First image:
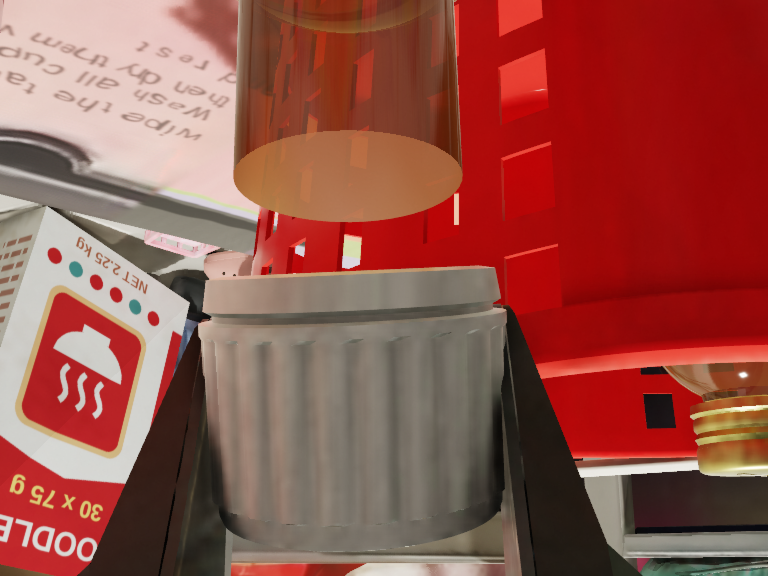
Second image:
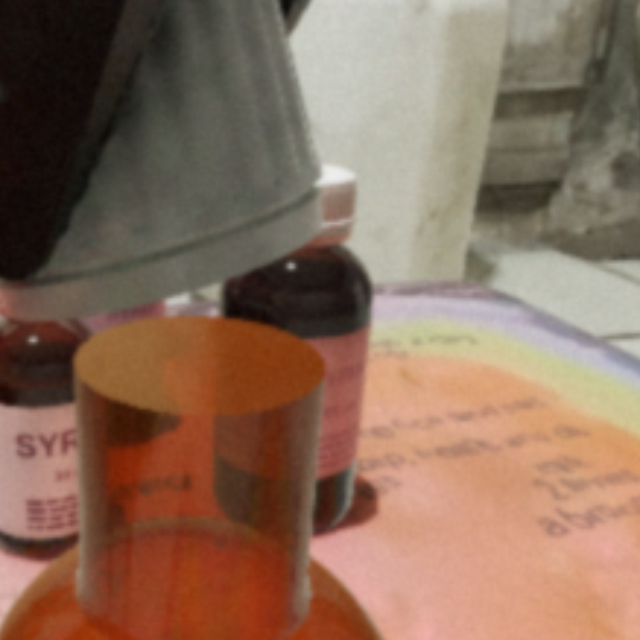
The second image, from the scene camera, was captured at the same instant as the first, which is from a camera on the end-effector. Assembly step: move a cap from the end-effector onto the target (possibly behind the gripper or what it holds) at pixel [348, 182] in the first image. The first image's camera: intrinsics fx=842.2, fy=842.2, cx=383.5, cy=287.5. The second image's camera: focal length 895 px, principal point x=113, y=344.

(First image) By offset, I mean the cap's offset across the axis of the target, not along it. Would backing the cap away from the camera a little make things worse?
Yes

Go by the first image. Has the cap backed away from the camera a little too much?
Yes

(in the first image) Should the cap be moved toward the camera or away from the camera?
toward the camera

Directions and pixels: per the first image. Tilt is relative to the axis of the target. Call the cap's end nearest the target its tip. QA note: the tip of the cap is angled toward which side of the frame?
Left

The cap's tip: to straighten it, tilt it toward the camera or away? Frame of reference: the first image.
Away, by 17°.
